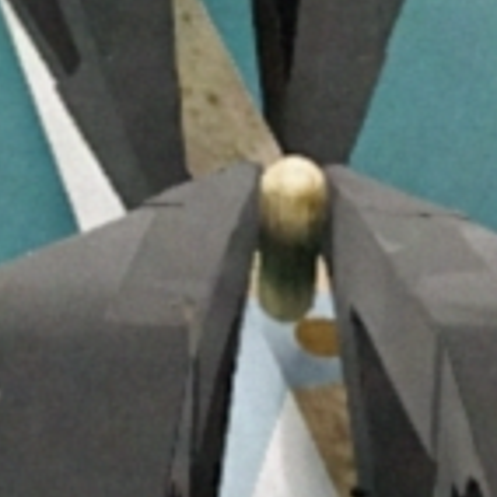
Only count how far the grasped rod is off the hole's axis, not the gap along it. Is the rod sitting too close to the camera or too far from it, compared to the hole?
Too close

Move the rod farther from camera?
Yes

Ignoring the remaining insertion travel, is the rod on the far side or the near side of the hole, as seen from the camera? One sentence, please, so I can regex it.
It is on the near side.

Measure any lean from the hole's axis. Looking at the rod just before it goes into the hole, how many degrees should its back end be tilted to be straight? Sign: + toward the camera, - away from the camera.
-9.8°

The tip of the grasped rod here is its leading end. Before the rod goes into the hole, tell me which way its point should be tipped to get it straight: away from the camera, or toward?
Toward

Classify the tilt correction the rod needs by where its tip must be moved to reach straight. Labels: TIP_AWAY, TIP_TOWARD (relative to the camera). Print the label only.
TIP_TOWARD

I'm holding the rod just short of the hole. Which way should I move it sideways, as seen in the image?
Right.

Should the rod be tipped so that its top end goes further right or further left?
right

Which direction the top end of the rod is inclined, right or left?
It is inclined to the left.

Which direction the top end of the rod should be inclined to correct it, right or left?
It should be inclined to the right.
